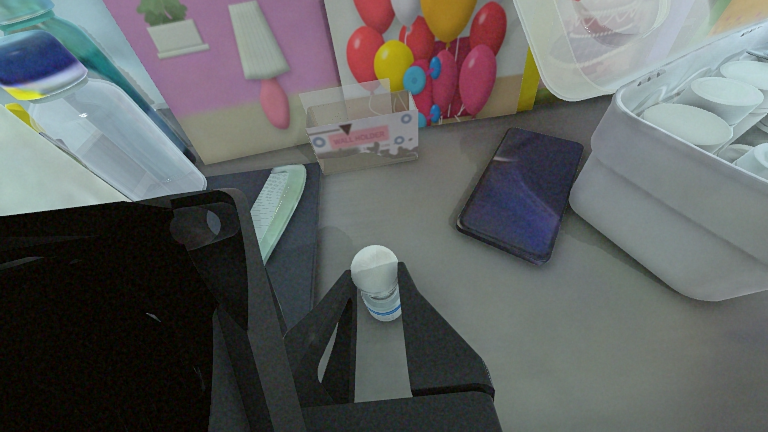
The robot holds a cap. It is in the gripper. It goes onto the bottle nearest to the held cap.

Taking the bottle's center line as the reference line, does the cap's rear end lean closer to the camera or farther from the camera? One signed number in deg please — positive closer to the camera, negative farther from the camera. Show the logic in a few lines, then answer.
If it were straight, the cap would be seen about 24° from end-on
It's seen about 16° from end-on
Its rear end leans 24 - 16 = 8° closer to the camera, so its leading end points farther from the camera
Final answer: 8

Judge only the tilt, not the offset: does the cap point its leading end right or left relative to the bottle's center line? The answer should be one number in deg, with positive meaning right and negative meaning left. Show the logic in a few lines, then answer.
Leading end at (377, 273)
10 mm back along its center line: (374, 268)
If it were straight, that would be at (375, 265)
The difference has a component of 1.2 px left
At about 1.82 px/mm, that's 1.2 / 1.82 = 0.7 mm
Its rear end leans asin(0.7 / 10) = 4° that way, so its leading end points right
Final answer: 4
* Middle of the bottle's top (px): (380, 283)
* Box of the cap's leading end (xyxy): [354, 250, 400, 297]
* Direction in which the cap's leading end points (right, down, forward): [0.12, 0.44, 0.89]
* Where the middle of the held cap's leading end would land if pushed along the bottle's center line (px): (380, 283)
